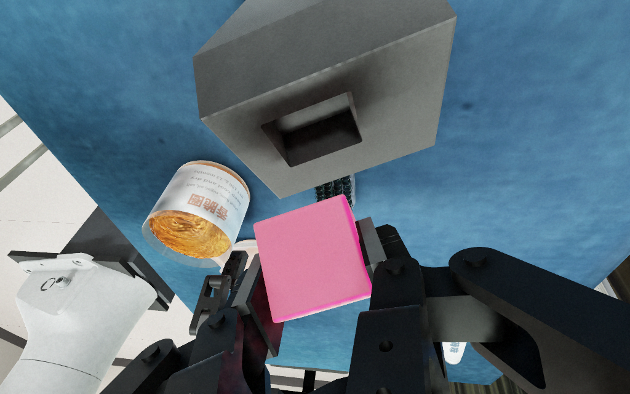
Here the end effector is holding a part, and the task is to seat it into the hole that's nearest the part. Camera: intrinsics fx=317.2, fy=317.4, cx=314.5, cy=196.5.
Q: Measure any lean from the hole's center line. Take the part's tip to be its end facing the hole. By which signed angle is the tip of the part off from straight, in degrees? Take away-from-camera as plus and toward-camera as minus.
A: -4°

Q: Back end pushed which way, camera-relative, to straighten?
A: Toward the camera.

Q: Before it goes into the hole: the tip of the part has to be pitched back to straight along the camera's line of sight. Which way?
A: Away from the lens

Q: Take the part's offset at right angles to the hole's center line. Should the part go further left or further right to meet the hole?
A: right

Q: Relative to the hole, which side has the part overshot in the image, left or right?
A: Left
